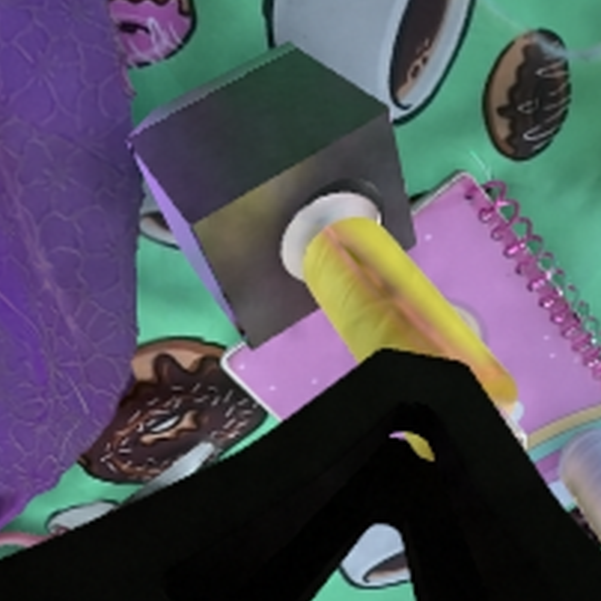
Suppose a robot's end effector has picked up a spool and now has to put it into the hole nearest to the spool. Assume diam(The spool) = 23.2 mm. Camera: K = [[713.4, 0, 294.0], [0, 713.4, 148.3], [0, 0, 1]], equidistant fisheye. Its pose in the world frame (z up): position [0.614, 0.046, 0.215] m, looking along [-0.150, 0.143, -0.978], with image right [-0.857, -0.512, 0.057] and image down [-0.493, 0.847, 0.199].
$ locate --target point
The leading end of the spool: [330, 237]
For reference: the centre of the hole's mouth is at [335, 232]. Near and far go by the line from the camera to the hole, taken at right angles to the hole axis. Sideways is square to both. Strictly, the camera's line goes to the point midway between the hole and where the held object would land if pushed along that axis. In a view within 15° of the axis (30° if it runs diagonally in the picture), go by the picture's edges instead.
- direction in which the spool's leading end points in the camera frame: [-0.36, -0.44, 0.82]
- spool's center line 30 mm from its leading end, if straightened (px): [416, 321]
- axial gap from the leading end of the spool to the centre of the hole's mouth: 5.8 mm
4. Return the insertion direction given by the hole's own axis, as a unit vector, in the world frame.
[0.52, 0.00, -0.86]
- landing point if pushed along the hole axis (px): [316, 224]
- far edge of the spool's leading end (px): [358, 265]
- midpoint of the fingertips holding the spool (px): [412, 403]
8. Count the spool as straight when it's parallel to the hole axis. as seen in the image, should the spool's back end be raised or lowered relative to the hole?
it should be raised.
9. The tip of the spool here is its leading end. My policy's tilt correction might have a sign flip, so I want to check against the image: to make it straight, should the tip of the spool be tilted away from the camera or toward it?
The tip should be tilted toward the camera.
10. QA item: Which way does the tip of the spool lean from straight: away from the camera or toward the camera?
The tip leans 6° away from the camera.
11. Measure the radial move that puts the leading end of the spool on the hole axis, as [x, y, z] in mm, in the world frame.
[-5.4, 0.3, -3.3]
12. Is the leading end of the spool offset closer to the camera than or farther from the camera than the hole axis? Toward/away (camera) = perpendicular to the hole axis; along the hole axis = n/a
closer
